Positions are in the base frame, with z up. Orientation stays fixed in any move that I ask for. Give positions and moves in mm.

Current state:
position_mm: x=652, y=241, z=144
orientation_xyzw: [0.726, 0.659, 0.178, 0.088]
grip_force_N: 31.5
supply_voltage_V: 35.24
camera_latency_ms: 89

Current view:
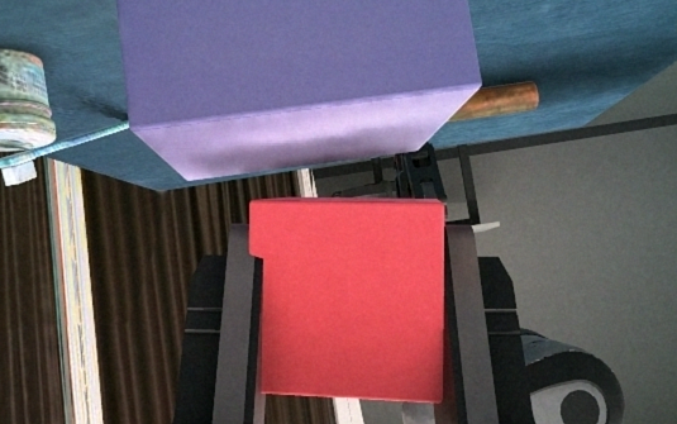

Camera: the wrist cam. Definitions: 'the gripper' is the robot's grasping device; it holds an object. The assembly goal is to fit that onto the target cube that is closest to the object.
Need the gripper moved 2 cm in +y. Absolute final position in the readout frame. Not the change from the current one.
x=652, y=261, z=144
